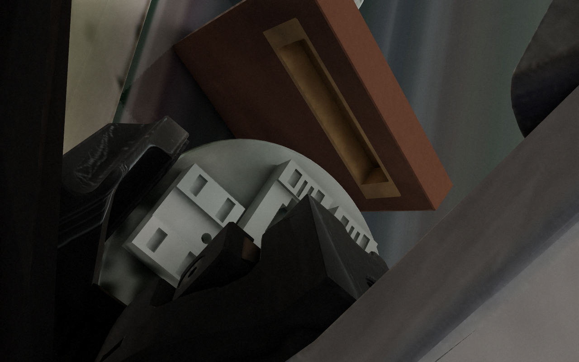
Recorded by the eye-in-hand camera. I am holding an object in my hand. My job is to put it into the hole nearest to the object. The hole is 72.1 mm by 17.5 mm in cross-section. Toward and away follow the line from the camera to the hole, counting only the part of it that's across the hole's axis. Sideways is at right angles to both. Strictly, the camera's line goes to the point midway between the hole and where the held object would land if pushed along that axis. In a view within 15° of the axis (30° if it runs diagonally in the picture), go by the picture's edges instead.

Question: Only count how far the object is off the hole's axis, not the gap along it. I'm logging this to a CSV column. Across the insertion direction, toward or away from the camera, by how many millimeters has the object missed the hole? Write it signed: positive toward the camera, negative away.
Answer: 7.1
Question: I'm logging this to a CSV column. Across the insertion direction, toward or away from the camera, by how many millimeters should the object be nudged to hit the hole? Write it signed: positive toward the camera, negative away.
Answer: -7.1
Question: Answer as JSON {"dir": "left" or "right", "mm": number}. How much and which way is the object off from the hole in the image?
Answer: {"dir": "right", "mm": 15.1}
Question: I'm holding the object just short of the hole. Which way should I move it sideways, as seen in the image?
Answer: Left.
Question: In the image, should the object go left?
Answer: Yes
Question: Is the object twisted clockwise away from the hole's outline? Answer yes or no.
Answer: No
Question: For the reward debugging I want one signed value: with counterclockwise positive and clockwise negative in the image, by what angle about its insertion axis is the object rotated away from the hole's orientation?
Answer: 8.3°
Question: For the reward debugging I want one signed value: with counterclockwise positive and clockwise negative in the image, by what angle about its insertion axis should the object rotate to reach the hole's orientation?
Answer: -8.3°
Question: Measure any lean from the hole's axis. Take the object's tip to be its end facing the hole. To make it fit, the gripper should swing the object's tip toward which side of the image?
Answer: Right
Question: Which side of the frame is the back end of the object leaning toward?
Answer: Right
